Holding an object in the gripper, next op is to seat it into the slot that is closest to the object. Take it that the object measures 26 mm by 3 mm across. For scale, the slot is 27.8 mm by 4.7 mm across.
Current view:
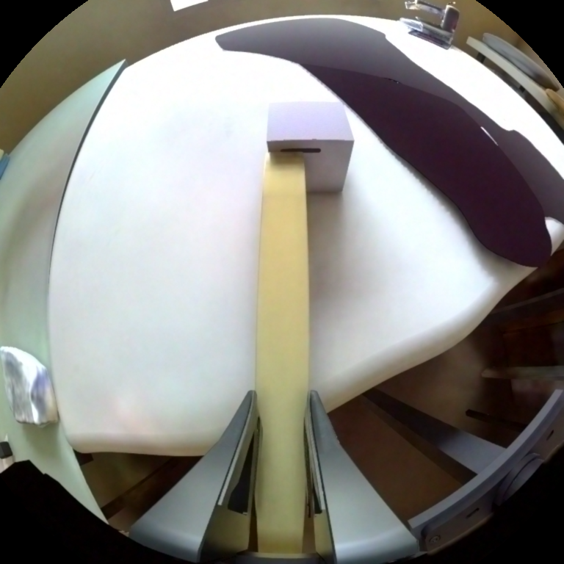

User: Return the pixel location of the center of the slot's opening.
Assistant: x=300, y=150
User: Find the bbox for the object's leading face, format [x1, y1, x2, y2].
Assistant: [265, 151, 303, 155]
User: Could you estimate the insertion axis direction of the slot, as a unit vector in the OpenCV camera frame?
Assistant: [0.00, -0.96, 0.27]
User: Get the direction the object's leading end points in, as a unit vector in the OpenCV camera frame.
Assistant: [0.01, -0.96, 0.27]
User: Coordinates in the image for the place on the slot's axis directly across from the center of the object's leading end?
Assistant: x=300, y=151
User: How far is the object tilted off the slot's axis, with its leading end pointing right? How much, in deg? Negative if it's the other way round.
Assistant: 1
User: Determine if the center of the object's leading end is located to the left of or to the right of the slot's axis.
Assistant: left
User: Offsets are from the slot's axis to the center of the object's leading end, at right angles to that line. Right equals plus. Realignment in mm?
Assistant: 11.1 mm
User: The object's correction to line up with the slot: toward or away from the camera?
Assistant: Toward
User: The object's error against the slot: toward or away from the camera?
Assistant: Away
